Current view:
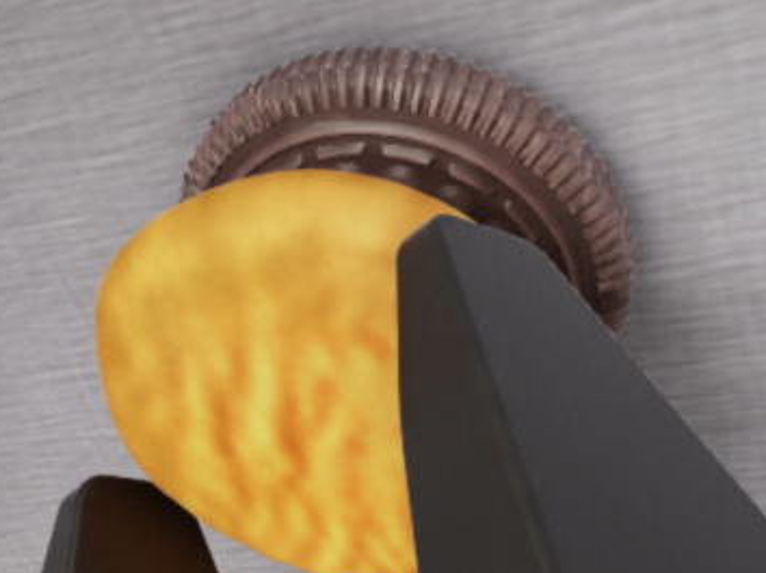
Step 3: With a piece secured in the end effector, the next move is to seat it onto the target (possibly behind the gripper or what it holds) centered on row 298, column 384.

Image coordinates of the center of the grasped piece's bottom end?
[358, 374]
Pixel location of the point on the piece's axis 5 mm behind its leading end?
[342, 417]
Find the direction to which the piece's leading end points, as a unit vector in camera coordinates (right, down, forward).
[0.26, -0.62, 0.74]
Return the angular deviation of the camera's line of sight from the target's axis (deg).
44°
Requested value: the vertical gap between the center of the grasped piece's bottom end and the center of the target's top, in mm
15.1 mm
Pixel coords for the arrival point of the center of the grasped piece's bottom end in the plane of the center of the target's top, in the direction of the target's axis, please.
[399, 261]
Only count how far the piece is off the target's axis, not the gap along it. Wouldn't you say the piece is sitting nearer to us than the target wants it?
Yes
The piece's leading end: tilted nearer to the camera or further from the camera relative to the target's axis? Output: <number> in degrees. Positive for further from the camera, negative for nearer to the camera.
0
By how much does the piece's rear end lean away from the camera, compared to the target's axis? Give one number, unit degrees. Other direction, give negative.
0
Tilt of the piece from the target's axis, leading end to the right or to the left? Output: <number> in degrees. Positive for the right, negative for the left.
+1
